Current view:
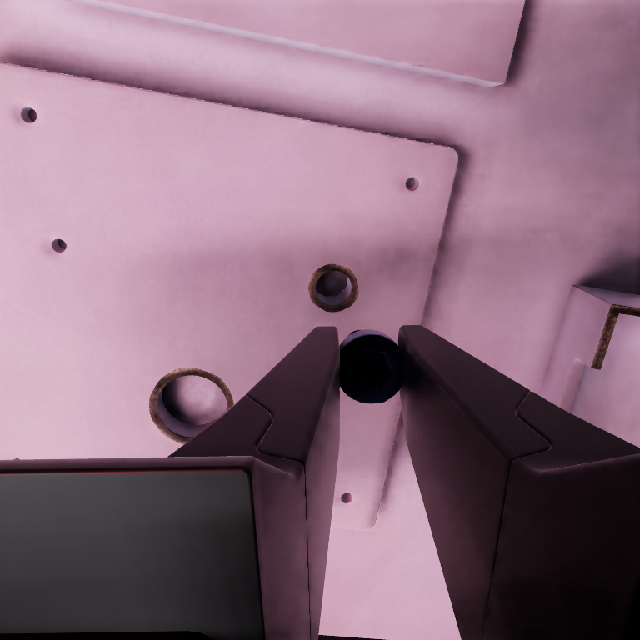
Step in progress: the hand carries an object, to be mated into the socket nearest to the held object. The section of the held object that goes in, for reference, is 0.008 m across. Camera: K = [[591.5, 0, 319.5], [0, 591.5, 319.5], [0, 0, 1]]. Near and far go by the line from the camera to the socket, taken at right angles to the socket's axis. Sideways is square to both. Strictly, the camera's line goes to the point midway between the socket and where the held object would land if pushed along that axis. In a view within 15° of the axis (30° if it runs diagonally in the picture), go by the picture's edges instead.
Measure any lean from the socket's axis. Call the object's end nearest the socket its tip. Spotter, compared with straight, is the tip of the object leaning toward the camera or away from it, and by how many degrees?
Away from the camera, 13°
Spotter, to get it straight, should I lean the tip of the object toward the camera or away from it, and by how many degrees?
Toward the camera, 13°
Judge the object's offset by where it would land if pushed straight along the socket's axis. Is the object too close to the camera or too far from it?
Too far
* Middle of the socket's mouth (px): (333, 288)
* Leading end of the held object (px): (361, 347)
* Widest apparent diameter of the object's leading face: 36 px
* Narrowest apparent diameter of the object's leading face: 35 px
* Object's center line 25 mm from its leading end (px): (370, 366)
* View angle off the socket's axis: 15°
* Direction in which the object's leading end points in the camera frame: [0.01, -0.09, 1.00]
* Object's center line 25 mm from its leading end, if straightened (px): (381, 393)
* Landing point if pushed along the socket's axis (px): (347, 316)
